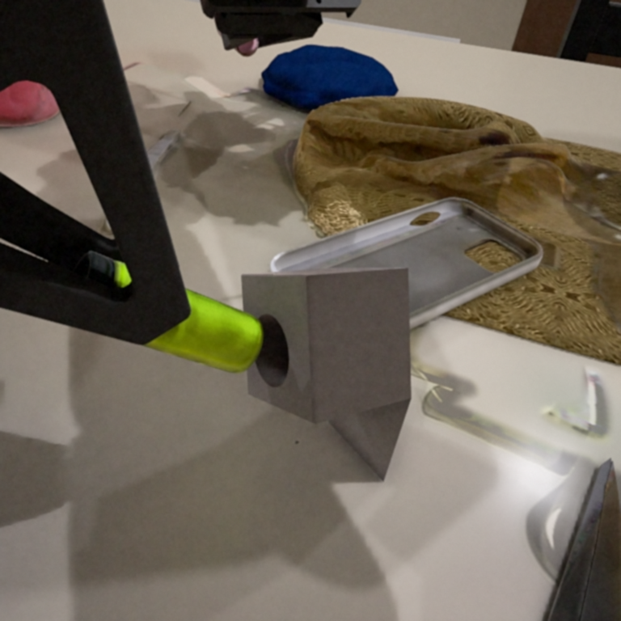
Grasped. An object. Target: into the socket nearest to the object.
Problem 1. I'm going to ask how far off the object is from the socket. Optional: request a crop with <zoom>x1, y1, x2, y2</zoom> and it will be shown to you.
<zoom>150, 230, 340, 420</zoom>
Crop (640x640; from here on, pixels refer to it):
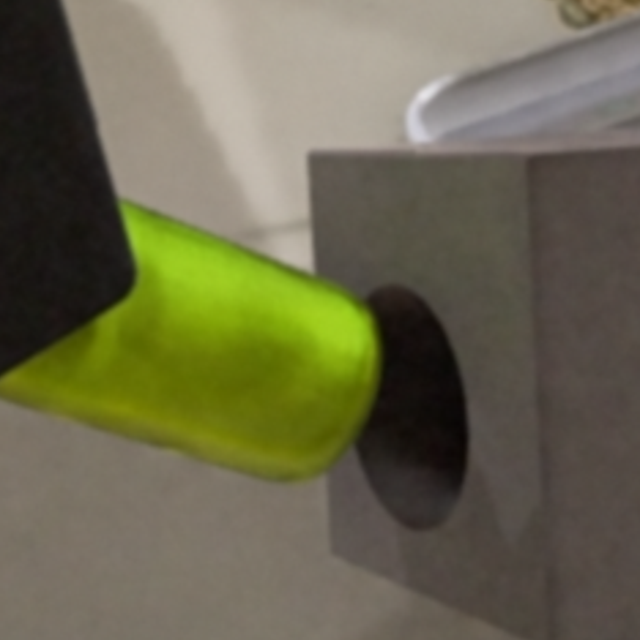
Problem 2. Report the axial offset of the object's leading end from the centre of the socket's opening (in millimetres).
7.4
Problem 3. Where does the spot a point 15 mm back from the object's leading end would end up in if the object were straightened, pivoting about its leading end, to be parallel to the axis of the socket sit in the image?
x=155, y=416
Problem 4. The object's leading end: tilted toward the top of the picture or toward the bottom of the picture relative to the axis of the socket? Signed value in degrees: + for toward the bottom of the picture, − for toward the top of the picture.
24
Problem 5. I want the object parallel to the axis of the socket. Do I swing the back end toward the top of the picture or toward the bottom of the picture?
Down
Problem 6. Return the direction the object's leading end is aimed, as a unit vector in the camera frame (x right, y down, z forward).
[0.74, 0.33, 0.59]
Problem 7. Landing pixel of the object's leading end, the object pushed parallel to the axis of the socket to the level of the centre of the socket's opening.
x=402, y=378
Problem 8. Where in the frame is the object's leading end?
x=325, y=390
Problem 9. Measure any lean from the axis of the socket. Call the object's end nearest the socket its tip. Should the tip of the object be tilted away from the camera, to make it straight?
No
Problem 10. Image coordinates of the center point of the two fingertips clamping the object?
x=41, y=255
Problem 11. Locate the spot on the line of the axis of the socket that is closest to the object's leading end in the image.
x=326, y=420
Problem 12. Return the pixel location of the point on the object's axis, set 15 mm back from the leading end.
x=171, y=336
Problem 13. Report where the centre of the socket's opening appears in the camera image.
x=403, y=407
